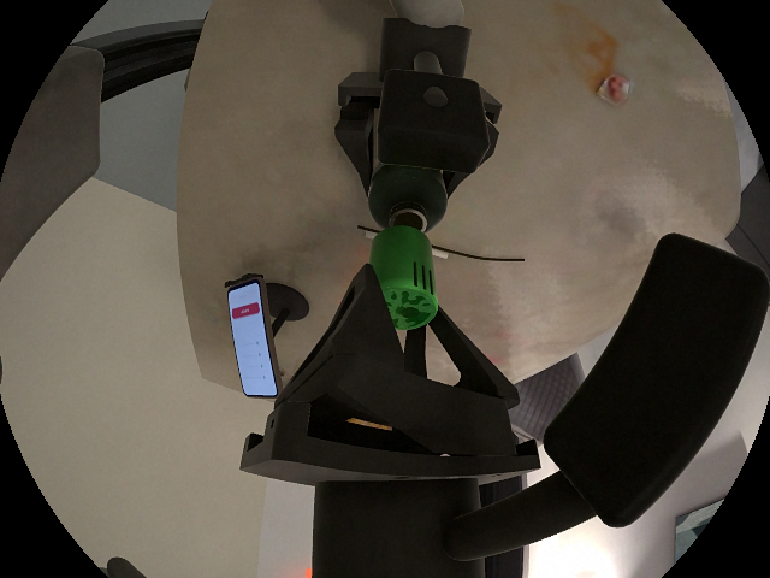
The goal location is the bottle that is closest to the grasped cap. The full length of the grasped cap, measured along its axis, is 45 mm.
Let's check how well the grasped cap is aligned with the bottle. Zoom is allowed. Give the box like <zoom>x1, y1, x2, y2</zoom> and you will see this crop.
<zoom>320, 190, 470, 340</zoom>
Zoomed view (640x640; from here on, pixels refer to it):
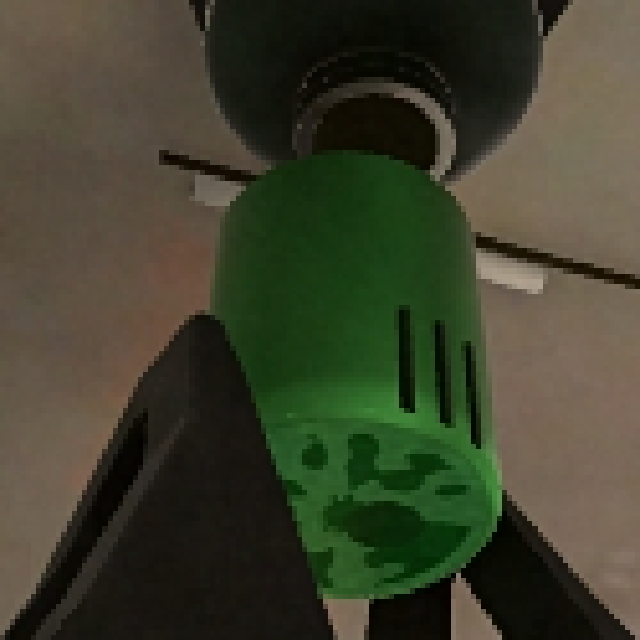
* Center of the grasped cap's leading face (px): (345, 255)
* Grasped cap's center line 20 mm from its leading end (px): (344, 358)
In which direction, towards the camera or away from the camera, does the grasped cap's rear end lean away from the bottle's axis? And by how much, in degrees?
0°
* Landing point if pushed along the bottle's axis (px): (347, 140)
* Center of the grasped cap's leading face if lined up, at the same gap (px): (376, 265)
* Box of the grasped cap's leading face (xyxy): [215, 149, 474, 347]
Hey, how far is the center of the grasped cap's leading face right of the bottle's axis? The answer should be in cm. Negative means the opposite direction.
-0.45
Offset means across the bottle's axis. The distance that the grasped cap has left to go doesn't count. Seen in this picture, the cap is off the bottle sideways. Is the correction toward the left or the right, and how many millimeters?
Toward the right, 4.5 mm
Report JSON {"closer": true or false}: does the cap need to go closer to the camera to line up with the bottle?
{"closer": false}
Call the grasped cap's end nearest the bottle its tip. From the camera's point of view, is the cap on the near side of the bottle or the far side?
The near side.
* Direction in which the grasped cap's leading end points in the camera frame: [0.05, -0.76, 0.65]
